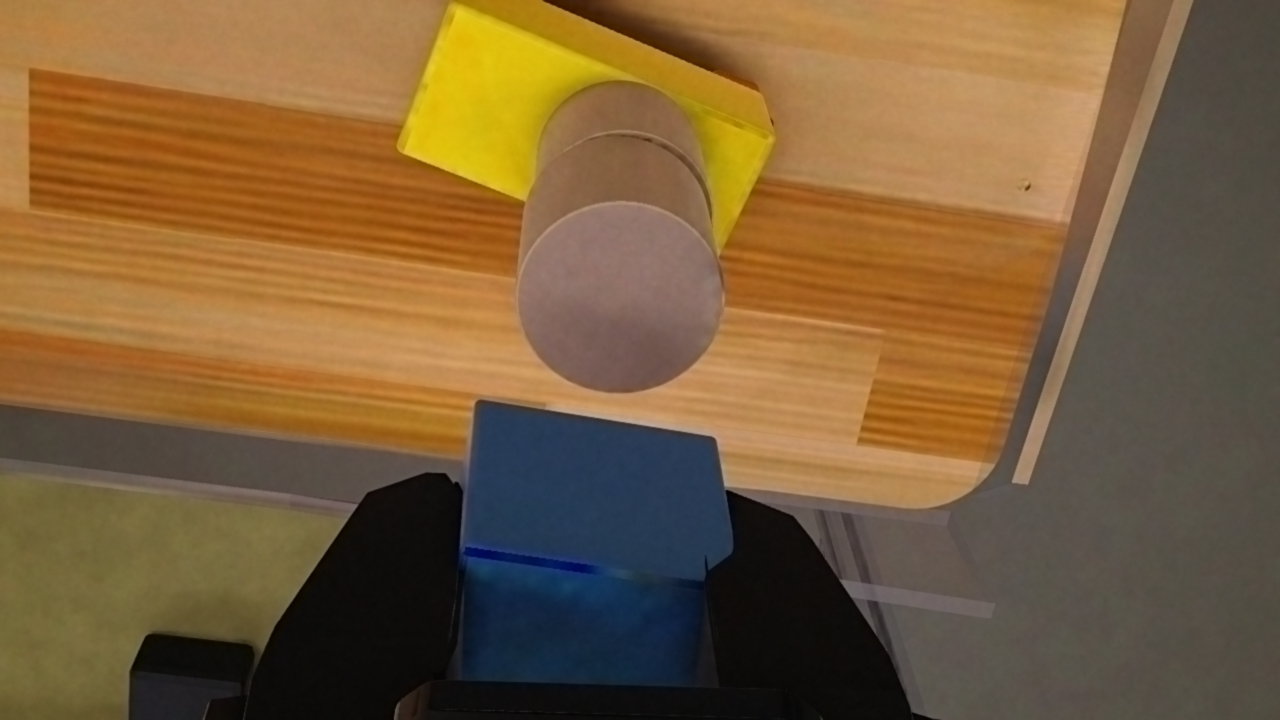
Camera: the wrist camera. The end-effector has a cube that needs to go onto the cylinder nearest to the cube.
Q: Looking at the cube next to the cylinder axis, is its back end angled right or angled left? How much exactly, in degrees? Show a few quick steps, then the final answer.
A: Leading end at (572, 517)
20 mm back along its center line: (573, 625)
If it were straight, that would be at (571, 612)
The difference has a component of 1.1 px right
At about 9.09 px/mm, that's 1.1 / 9.09 = 0.1 mm
Its back end leans asin(0.1 / 20) = 0° that way
Final answer: 0°
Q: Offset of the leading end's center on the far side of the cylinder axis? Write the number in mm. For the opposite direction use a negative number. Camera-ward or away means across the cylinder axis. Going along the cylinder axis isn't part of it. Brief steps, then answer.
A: Leading end at (572, 517), cylinder at (620, 301)
Gap along the axis ≈ 33.2 mm
Pushed straight on, it lands at (574, 394)
Its miss has a component of 91.6 px farther from the camera
Scale that way ≈ 6.46 px/mm
Offset = 91.6 / 6.46 = 14.2 mm
Final answer: 14.2
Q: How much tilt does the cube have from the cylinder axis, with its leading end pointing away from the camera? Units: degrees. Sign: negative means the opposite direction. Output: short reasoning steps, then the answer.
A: Leading end at (572, 517)
20 mm back along its center line: (573, 625)
If it were straight, that would be at (571, 612)
The difference has a component of 12.7 px farther from the camera
At about 7.51 px/mm, that's 12.7 / 7.51 = 1.7 mm
Its back end leans asin(1.7 / 20) = 5° that way, so its leading end points closer to the camera
Final answer: -5
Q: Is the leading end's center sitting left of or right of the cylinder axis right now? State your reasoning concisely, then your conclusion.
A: Leading end at (572, 517), cylinder at (620, 301)
Gap along the axis ≈ 33.2 mm
Pushed straight on, it lands at (574, 394)
Its miss has a component of 48.4 px left
Scale that way ≈ 7.14 px/mm
Offset = 48.4 / 7.14 = 6.8 mm
Final answer: left
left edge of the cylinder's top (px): (513, 303)
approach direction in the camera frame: [-0.04, -0.43, 0.90]
